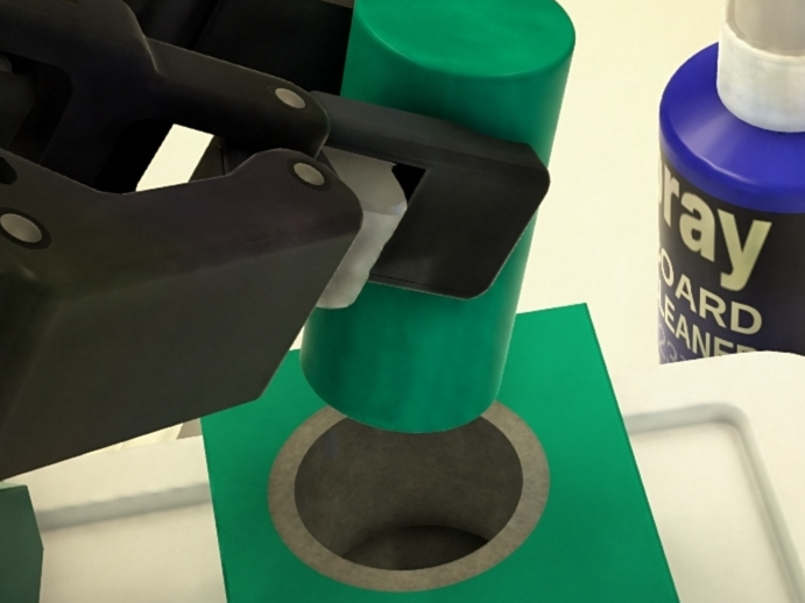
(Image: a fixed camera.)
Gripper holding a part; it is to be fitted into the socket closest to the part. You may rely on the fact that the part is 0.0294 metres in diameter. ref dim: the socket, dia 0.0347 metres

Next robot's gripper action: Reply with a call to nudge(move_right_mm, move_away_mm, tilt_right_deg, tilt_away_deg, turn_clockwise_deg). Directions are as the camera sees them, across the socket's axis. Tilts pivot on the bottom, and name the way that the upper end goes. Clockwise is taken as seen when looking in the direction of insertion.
nudge(-0.4, -0.5, -13, -6, 0)

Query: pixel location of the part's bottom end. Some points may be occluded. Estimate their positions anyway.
(400, 370)

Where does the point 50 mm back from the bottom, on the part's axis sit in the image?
(455, 78)

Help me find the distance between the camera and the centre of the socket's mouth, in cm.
38.0 cm

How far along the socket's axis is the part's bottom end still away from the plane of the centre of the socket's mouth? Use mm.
24 mm

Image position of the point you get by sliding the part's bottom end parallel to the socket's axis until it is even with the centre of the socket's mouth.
(410, 480)

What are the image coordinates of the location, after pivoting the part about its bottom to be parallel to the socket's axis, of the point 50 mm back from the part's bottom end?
(373, 102)
